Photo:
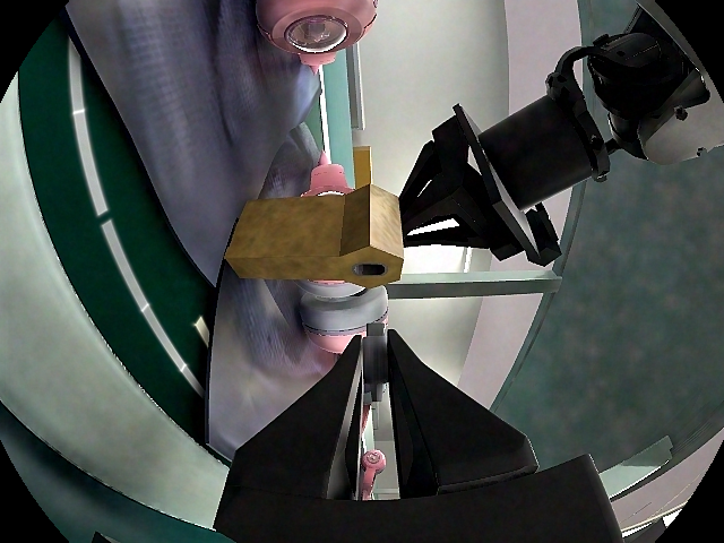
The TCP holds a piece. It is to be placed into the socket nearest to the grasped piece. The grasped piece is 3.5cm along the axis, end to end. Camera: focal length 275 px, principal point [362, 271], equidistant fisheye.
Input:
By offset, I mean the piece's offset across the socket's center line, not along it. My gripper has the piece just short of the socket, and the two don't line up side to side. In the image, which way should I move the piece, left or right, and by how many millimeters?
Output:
Left, 3 mm
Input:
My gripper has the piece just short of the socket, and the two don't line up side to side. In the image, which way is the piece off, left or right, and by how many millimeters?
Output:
Right, 3 mm
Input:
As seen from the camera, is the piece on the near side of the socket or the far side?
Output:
far
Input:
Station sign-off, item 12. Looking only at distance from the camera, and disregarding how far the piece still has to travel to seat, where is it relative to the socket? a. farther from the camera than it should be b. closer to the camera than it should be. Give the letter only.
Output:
a
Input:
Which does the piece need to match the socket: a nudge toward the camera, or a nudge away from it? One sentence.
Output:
It needs a nudge toward the camera.
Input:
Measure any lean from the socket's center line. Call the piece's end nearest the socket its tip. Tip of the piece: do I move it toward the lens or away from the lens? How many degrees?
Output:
Away from the lens, 5°
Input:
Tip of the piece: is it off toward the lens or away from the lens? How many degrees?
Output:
Toward the lens, 5°
